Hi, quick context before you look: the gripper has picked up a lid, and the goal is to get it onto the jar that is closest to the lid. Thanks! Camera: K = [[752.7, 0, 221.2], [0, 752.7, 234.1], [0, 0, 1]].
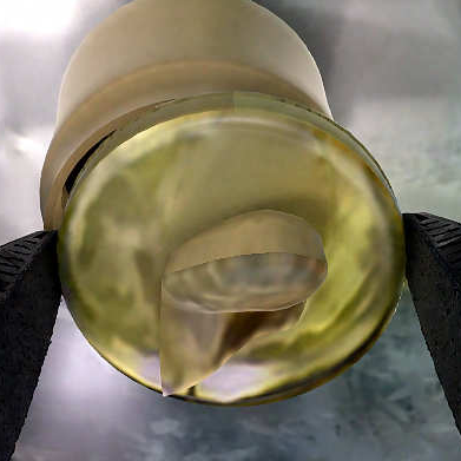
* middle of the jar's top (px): [201, 242]
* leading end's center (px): [231, 253]
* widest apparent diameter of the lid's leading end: 340 px
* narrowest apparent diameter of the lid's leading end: 292 px
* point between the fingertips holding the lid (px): [230, 208]
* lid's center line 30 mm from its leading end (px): [231, 324]
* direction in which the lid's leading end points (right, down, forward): [0.01, -0.49, 0.87]
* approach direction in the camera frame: [-0.05, -0.55, 0.83]
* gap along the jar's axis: 4 mm
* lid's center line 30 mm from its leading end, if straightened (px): [239, 332]
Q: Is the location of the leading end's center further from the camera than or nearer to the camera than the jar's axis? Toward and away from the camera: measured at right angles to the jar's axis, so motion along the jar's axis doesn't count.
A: further
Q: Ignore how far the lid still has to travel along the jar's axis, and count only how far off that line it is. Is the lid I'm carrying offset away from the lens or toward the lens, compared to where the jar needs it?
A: It's offset away from the lens.
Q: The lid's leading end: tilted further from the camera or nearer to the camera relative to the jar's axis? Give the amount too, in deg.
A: further, 4 degrees
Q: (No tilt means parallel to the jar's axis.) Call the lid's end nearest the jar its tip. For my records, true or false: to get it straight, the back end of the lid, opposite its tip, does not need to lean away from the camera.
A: False
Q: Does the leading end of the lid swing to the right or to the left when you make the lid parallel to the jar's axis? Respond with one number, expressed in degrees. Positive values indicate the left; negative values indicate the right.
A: +3
